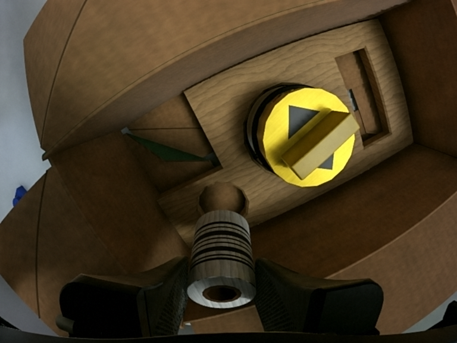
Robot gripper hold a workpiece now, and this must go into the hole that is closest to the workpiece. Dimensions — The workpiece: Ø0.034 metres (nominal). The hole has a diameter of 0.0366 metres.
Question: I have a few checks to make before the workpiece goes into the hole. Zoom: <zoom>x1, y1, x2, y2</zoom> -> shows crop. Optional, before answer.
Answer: <zoom>120, 150, 310, 340</zoom>
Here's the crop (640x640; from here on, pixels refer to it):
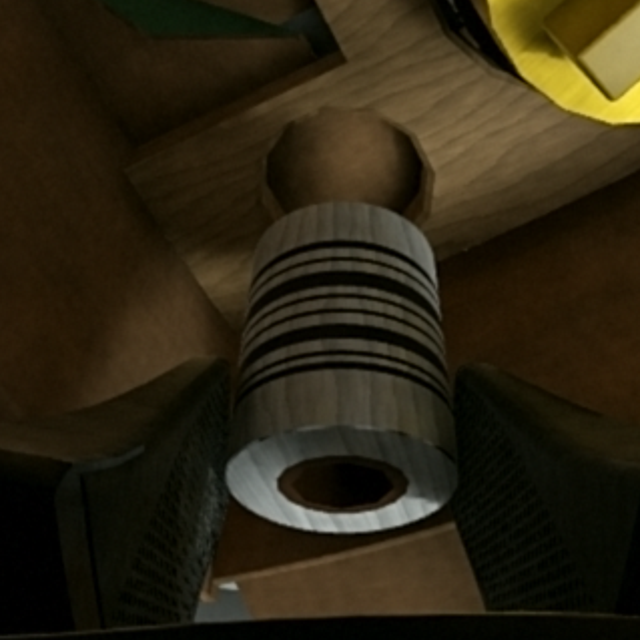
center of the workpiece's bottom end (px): (343, 269)
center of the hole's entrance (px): (344, 190)
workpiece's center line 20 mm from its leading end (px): (342, 352)
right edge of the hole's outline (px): (432, 191)
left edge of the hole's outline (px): (255, 188)
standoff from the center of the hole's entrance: 28.3 mm
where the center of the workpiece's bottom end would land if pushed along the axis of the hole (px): (344, 198)

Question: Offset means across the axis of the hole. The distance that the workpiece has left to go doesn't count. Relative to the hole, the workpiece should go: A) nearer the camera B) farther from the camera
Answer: A

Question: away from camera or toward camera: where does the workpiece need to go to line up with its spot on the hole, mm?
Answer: toward camera, 2.2 mm

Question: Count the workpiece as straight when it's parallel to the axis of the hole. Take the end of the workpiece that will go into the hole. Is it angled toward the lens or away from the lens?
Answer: Toward the lens

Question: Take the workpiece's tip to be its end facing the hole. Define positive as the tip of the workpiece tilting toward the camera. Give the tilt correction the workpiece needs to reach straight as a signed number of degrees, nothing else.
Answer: -11.4
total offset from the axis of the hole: 2.2 mm
